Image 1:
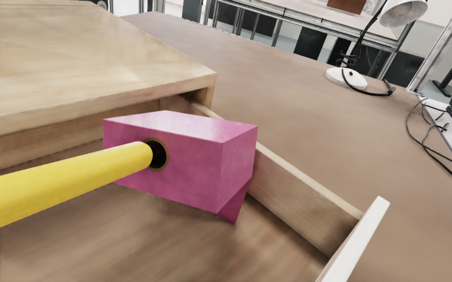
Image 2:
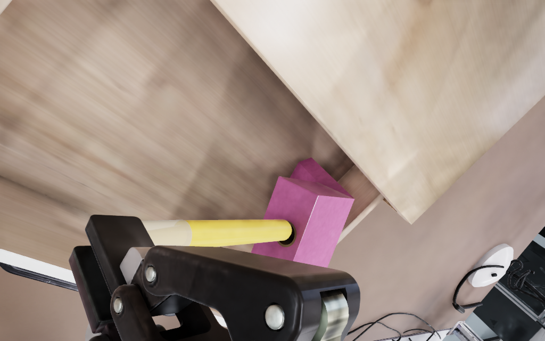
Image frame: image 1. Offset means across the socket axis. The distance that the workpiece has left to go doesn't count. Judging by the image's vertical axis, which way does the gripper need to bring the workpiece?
Down

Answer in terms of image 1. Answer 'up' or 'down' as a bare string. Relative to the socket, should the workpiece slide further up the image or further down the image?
down

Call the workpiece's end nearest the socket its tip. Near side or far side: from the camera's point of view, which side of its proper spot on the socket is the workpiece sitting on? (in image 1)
Far side

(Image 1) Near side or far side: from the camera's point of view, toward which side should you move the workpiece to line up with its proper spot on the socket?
Near side

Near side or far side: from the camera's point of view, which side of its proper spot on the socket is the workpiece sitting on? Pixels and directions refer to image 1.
Far side
